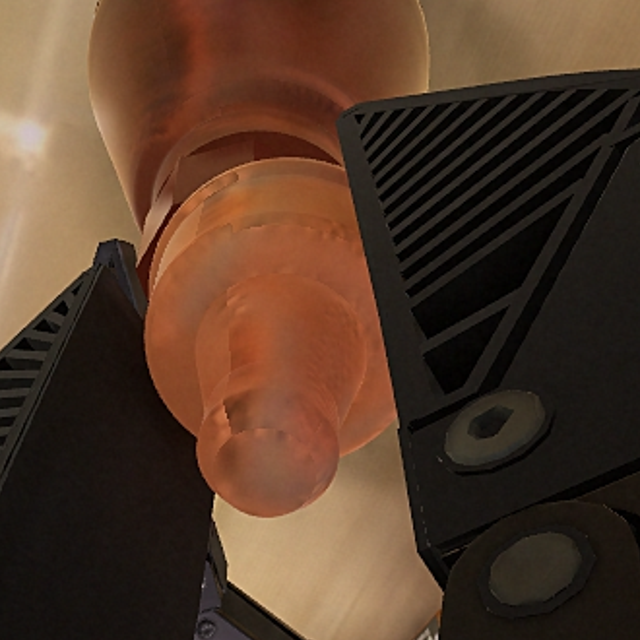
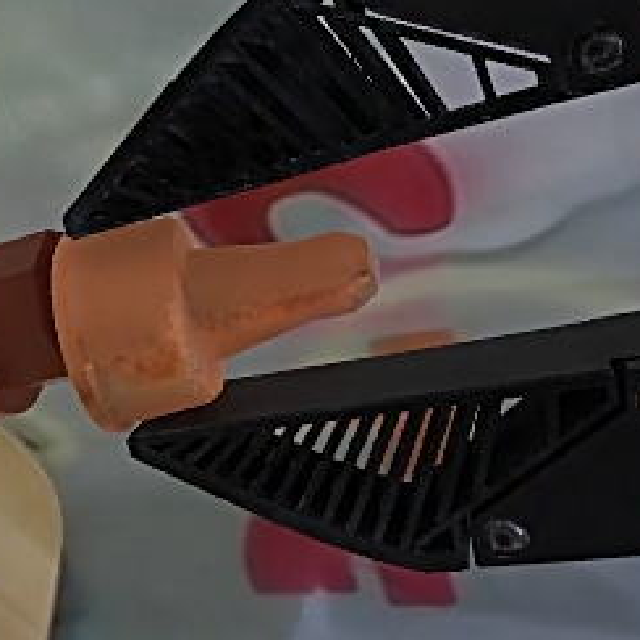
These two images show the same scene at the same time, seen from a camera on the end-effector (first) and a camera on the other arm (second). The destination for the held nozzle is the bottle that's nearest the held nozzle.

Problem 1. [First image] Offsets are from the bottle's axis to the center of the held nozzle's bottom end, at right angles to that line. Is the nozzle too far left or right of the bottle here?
right
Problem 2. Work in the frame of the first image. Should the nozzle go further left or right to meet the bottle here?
left
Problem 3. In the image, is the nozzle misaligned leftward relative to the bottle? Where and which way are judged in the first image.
No
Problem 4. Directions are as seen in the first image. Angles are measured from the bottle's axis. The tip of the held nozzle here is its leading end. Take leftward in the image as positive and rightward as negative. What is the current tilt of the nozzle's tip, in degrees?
-4°
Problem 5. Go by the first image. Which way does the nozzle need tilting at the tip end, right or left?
Left
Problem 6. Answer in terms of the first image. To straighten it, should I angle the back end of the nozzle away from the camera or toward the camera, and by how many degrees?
Away from the camera, 9 degrees
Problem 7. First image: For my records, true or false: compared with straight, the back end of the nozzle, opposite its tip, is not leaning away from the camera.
True
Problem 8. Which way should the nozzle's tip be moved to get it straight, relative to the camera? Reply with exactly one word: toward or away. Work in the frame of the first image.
toward
